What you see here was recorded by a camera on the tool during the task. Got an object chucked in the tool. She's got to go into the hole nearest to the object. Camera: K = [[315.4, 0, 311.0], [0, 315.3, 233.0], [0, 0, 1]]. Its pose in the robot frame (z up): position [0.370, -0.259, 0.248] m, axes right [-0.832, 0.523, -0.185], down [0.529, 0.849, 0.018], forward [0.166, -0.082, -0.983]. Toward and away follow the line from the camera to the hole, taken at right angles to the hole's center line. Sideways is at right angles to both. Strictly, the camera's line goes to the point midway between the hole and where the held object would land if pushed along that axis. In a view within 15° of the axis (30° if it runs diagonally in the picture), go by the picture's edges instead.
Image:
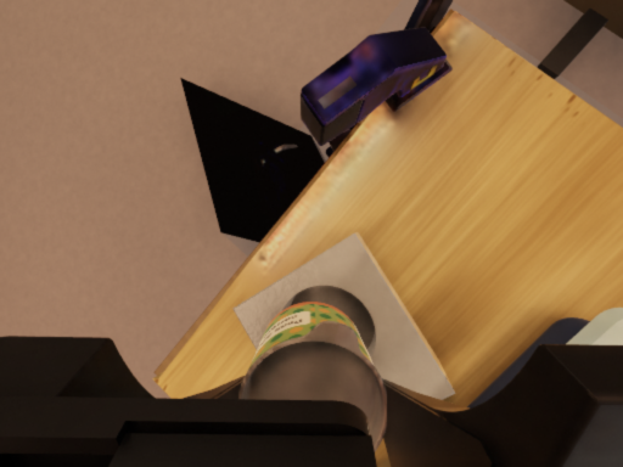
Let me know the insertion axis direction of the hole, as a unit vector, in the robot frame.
[0.00, 0.00, -1.00]
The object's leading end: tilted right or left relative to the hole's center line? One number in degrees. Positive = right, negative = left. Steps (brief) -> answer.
Leading end at (311, 351)
30 mm back along its center line: (311, 378)
If it were straight, that would be at (300, 374)
The difference has a component of 12.1 px right
At about 2.04 px/mm, that's 12.1 / 2.04 = 5.9 mm
Its back end leans asin(5.9 / 30) = 11° that way, so its leading end points left
Answer: -11
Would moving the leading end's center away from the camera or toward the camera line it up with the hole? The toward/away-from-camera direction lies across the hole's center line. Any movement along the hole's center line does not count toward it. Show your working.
Leading end at (311, 351), hole at (325, 335)
Gap along the axis ≈ 15.7 mm
Pushed straight in, it lands at (315, 342)
Its miss has a component of 10.5 px away from the camera
Scale that way ≈ 1.51 px/mm
Offset = 10.5 / 1.51 = 7.0 mm
Answer: Toward
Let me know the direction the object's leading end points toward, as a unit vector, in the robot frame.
[0.13, -0.15, -0.98]
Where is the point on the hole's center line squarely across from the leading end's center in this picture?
(321, 343)
